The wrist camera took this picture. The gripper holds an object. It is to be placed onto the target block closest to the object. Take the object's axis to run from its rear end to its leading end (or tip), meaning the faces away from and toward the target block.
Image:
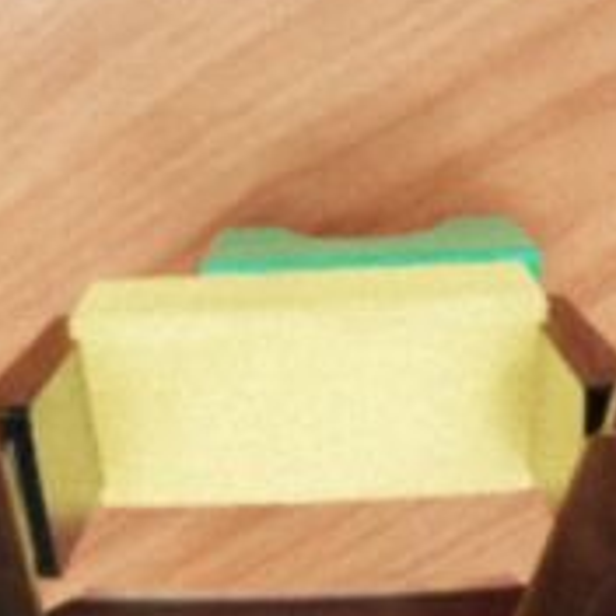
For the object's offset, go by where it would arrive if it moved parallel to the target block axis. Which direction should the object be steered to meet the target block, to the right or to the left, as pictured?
It should be steered to the right.
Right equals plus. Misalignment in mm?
-10.1 mm
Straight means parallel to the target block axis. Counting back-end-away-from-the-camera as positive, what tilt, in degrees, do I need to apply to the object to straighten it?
-5.9 degrees
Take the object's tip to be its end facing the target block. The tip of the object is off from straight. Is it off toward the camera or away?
toward
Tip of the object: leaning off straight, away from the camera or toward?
Toward
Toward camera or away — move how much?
8.0 mm away from the camera.
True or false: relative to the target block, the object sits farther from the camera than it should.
False
